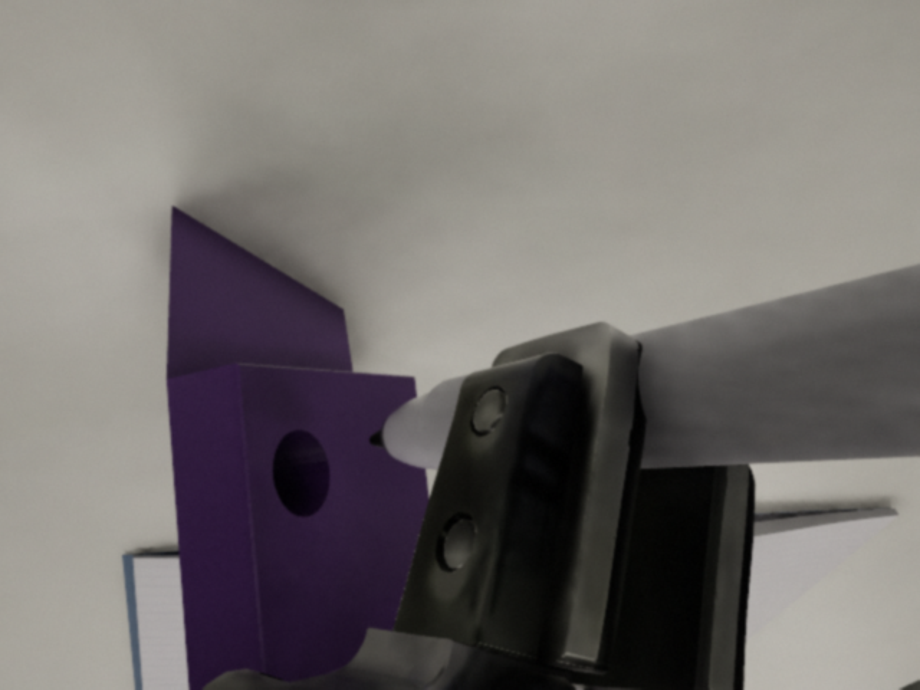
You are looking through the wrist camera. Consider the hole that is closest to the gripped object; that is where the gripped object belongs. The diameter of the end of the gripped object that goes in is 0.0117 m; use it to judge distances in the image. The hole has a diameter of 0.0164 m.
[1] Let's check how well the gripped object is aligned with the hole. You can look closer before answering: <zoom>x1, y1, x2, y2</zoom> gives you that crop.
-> <zoom>170, 300, 500, 630</zoom>
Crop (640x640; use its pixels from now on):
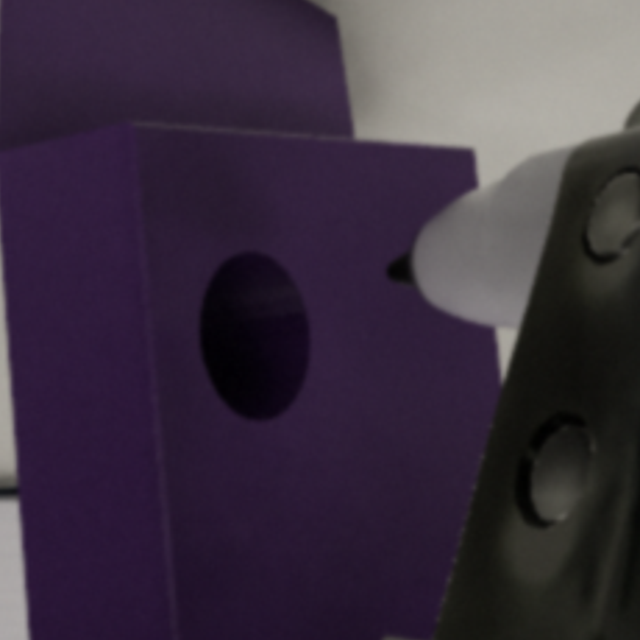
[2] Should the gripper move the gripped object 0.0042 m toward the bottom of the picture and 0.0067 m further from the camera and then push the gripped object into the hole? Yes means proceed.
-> No. That move goes the wrong way. Tilt the gripped object's back end 25.0 degrees further from the camera, pivoting on its leading end. Shift the gripped object 0.0042 m toward the bottom of the picture and 0.0067 m nearer to the camera. Then guide it straight in.
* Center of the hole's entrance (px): x=257, y=335
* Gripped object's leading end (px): x=400, y=270
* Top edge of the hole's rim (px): x=246, y=251
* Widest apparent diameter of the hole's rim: 170 px
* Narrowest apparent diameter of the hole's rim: 109 px
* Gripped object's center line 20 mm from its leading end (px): x=514, y=253
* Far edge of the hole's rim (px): x=309, y=326
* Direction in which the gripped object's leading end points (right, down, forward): [-0.58, 0.16, 0.80]
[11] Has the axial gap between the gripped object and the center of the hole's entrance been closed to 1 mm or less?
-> No
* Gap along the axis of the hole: 0.0132 m
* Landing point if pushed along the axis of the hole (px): x=294, y=287
